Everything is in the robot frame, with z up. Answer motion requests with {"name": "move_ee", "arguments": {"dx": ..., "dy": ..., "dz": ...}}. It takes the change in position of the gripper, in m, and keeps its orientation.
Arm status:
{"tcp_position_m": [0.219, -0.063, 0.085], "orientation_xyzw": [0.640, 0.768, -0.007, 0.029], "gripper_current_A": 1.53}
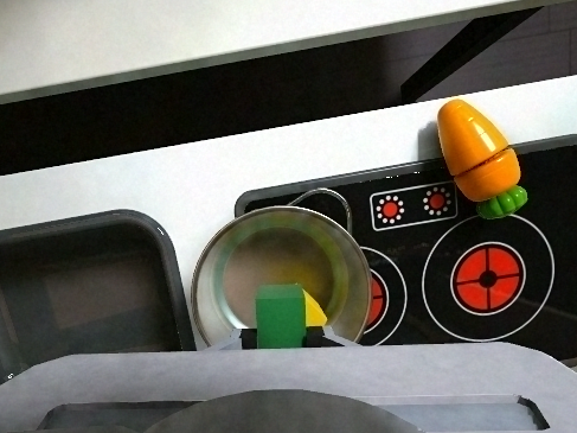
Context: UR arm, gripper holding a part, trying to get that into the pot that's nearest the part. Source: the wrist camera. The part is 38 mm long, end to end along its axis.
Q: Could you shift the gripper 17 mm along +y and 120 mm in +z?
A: {"name": "move_ee", "arguments": {"dx": 0.000, "dy": 0.017, "dz": 0.120}}
